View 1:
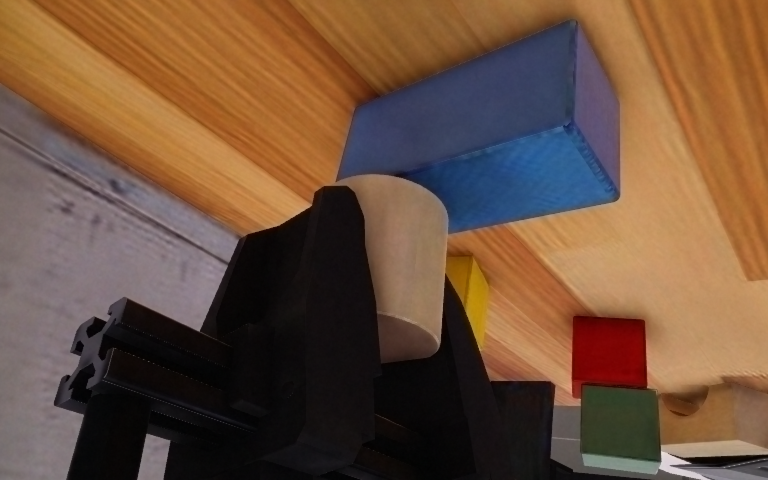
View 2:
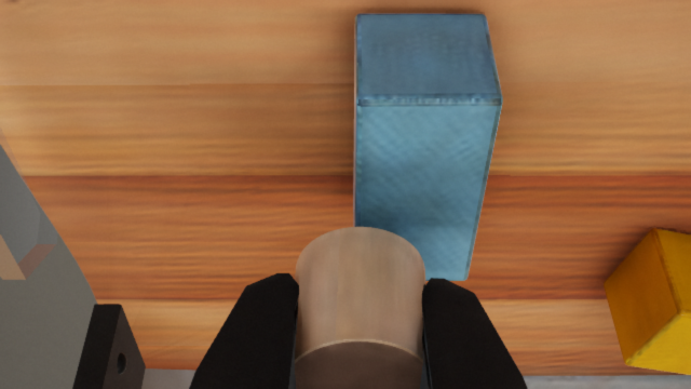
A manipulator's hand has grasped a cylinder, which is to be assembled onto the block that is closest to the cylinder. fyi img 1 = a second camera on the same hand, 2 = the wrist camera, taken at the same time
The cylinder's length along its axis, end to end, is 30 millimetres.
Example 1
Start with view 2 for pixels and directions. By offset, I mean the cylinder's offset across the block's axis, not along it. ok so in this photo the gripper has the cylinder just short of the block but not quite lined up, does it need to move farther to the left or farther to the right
farther to the right

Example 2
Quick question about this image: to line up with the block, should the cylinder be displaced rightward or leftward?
It should be displaced rightward.

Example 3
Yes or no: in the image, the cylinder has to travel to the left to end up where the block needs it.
No

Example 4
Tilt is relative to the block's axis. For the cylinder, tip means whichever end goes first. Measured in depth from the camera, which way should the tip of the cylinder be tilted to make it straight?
Toward the camera

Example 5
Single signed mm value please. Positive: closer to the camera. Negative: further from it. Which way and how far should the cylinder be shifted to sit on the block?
11.4

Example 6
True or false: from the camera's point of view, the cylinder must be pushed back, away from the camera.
False

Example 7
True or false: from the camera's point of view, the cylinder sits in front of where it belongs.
False
